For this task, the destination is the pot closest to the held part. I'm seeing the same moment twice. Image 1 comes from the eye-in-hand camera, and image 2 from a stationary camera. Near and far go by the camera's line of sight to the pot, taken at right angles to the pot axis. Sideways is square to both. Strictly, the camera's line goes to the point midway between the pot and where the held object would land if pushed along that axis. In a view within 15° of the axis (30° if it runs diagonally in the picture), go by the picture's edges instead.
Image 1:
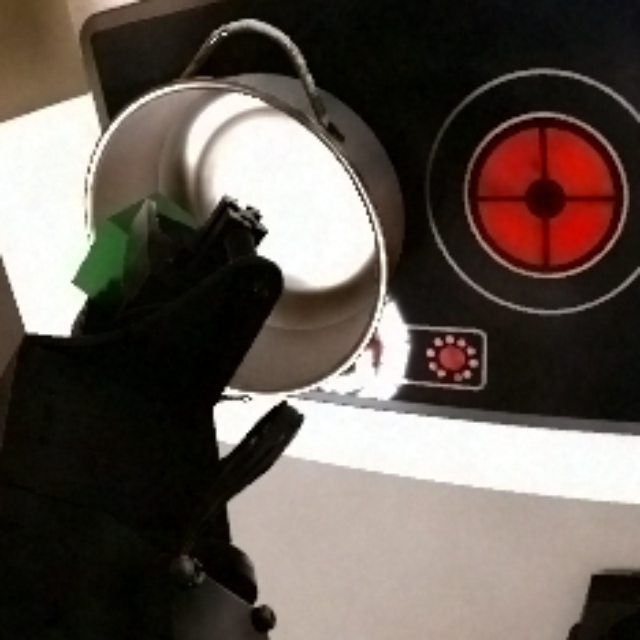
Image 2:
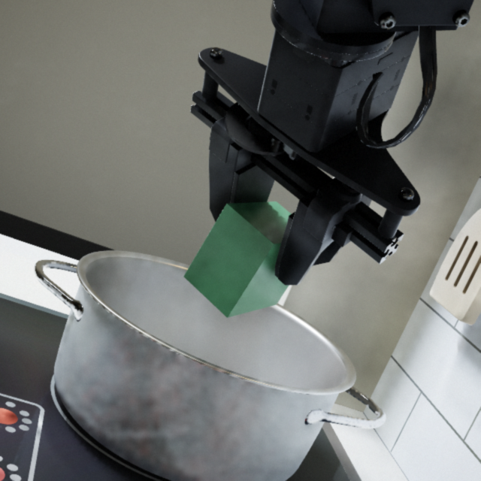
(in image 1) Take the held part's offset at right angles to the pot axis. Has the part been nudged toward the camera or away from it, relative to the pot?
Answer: Away from it
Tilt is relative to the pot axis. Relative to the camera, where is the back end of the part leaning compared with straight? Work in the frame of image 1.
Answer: Toward the camera
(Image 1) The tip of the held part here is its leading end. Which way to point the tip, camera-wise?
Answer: Toward the camera.
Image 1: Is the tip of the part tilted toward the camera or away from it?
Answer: away
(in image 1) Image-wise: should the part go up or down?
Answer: Down
